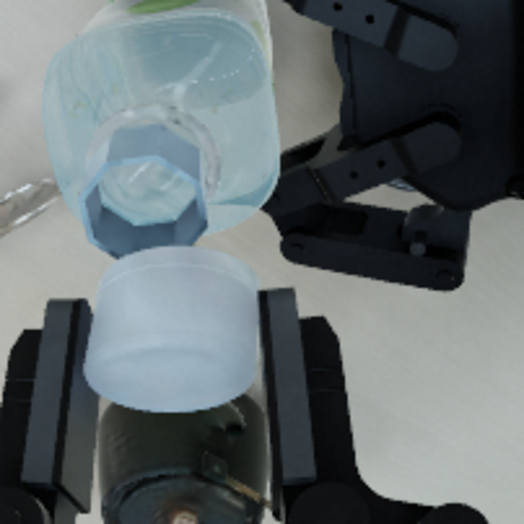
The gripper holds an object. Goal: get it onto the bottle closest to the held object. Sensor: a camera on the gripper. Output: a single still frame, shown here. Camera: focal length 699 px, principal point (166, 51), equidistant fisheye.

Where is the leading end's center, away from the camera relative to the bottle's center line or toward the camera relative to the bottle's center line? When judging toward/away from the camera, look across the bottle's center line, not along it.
Away
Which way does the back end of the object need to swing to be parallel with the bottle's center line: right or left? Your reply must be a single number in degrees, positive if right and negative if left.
-2
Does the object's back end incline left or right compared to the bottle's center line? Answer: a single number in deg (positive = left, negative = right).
-2
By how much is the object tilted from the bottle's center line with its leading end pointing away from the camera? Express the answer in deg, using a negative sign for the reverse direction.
-22
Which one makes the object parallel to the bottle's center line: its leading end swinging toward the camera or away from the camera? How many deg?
Away, 22°
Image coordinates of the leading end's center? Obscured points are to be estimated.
(179, 291)
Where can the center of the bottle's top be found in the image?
(143, 213)
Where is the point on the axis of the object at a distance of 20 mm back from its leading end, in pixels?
(178, 381)
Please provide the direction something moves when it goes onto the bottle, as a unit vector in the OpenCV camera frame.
[0.03, -0.28, 0.96]
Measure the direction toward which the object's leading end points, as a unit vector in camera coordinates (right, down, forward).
[0.02, -0.62, 0.79]
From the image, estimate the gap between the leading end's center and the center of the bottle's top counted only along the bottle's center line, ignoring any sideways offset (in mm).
12.4 mm
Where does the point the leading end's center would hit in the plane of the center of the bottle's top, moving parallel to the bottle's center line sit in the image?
(179, 258)
